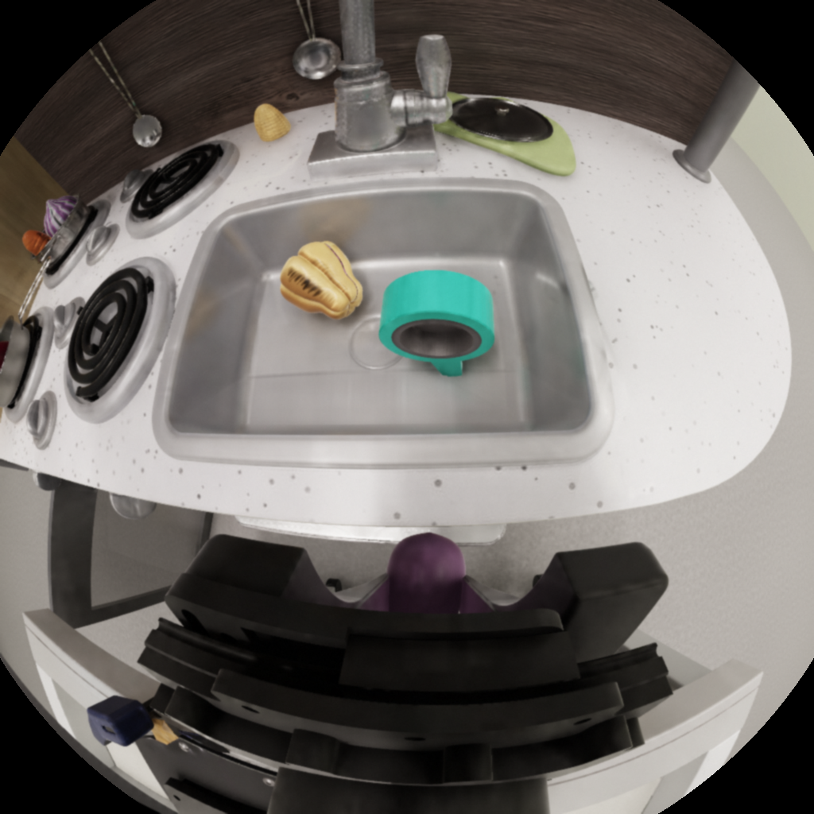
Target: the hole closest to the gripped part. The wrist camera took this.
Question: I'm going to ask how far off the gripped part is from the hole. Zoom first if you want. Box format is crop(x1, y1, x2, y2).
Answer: crop(230, 260, 630, 660)
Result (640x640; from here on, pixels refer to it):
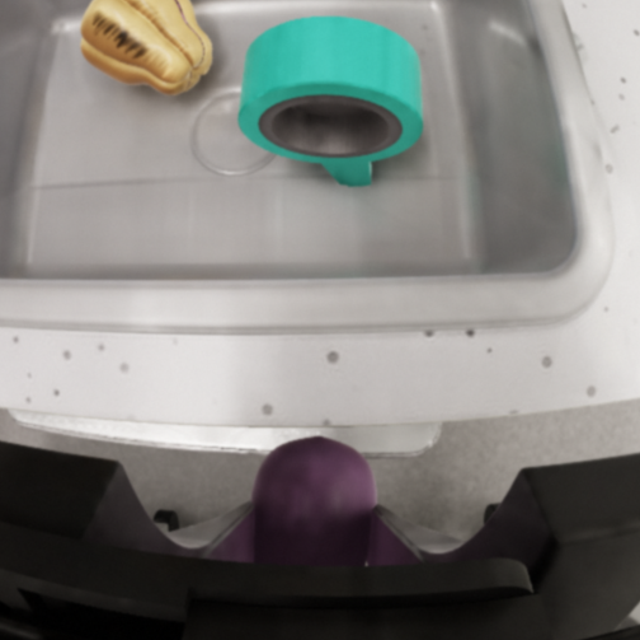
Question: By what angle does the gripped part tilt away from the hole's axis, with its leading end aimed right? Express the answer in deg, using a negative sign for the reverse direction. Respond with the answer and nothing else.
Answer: 1
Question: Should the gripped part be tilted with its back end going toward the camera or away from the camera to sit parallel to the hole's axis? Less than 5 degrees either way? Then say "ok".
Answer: ok
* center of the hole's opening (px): [330, 130]
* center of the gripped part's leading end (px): [319, 435]
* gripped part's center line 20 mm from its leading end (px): [314, 499]
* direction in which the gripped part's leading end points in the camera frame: [0.08, -0.96, 0.27]
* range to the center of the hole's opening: 17.4 cm
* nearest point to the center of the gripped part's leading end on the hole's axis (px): [313, 436]
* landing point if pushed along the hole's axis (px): [335, 132]
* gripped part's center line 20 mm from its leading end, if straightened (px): [314, 499]
